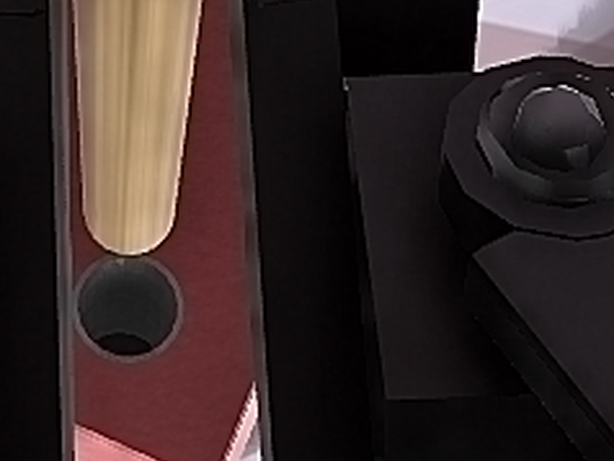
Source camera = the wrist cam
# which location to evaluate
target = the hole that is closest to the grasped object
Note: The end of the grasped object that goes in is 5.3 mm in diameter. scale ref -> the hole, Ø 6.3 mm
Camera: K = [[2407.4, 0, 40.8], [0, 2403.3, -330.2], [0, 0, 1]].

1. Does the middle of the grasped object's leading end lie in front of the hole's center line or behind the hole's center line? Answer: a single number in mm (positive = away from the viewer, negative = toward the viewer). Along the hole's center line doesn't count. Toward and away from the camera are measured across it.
-0.4
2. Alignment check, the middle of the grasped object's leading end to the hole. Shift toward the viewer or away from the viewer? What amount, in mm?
0.4 mm away
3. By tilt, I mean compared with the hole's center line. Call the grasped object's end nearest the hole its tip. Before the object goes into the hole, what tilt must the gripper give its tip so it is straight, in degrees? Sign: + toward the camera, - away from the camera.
+5°
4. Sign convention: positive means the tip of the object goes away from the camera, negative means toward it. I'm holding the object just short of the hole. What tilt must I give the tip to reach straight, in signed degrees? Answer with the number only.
-5
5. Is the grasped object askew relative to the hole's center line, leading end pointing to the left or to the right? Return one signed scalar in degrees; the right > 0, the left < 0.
1
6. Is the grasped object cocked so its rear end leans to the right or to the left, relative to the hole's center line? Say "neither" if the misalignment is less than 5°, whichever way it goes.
neither
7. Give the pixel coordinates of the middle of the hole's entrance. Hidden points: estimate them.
(127, 306)
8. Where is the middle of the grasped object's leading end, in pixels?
(128, 216)
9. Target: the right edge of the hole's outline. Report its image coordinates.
(177, 311)
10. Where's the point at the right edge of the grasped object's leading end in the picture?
(174, 220)
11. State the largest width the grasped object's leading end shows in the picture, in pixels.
90
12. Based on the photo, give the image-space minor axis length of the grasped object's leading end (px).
88
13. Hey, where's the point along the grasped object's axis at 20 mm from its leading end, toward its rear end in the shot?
(133, 110)
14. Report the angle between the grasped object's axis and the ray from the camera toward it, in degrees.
15
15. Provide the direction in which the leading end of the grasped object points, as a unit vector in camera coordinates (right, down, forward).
[0.02, 0.47, 0.88]
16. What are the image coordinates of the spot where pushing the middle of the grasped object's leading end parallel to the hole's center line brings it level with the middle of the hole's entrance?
(120, 311)
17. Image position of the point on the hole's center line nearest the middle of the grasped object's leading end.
(136, 211)
